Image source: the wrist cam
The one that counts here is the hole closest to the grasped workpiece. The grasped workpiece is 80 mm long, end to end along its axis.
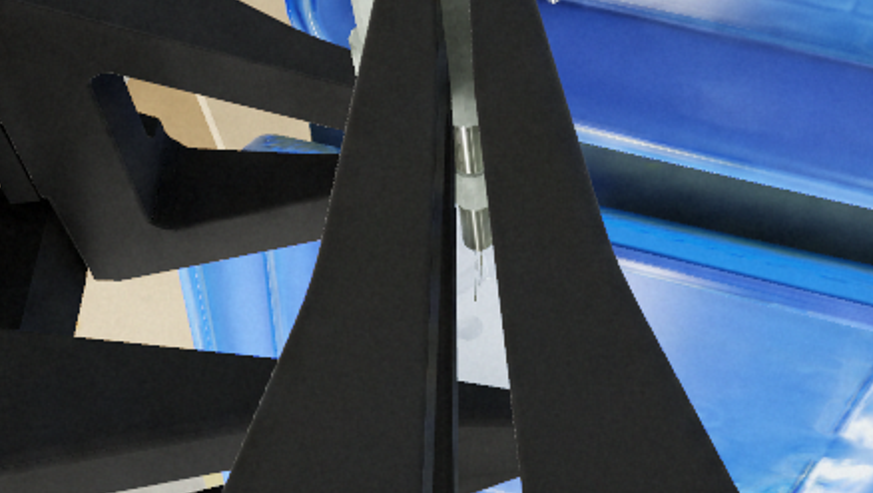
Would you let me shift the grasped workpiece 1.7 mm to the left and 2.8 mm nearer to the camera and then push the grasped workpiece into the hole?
Not yet. That move goes the wrong way. Shift the grasped workpiece 1.7 mm to the left and 2.8 mm further from the camera. Then slide it straight in.
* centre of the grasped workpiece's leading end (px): [477, 293]
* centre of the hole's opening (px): [468, 329]
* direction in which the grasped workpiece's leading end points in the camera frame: [0.04, 0.60, 0.80]
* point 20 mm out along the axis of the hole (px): [453, 237]
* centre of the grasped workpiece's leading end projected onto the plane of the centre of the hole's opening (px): [485, 347]
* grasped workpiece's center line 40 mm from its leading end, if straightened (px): [444, 59]
